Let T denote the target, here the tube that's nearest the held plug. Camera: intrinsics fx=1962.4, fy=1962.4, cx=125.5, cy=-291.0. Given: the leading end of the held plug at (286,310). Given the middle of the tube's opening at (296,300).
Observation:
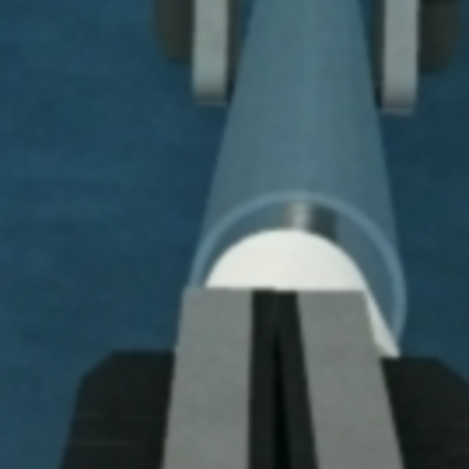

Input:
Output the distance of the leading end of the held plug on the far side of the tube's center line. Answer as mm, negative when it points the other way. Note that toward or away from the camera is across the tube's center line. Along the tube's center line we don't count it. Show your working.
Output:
Leading end at (286,310), tube at (296,300)
Gap along the axis ≈ 14.4 mm
Pushed straight in, it lands at (287,267)
Its miss has a component of 32.1 px towards the camera
Scale that way ≈ 10.36 px/mm
Offset = 32.1 / 10.36 = 3.1 mm
Answer: -3.1

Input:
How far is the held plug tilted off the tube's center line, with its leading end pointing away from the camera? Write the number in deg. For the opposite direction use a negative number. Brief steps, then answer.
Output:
Leading end at (286,310)
10 mm back along its center line: (286,354)
If it were straight, that would be at (285,343)
The difference has a component of 10.4 px away from the camera
At about 11.87 px/mm, that's 10.4 / 11.87 = 0.9 mm
Its rear end leans asin(0.9 / 10) = 5° that way, so its leading end points towards the camera
Answer: -5

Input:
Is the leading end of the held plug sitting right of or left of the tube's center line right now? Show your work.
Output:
Leading end at (286,310), tube at (296,300)
Gap along the axis ≈ 14.4 mm
Pushed straight in, it lands at (287,267)
Its miss has a component of 9.9 px left
Scale that way ≈ 10.35 px/mm
Offset = 9.9 / 10.35 = 1.0 mm
Answer: Left
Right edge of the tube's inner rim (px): (394,305)
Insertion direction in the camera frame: [0.09, 0.02, 1.00]
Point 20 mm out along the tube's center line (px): (295,364)
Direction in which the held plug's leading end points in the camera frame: [0.08, -0.07, 0.99]
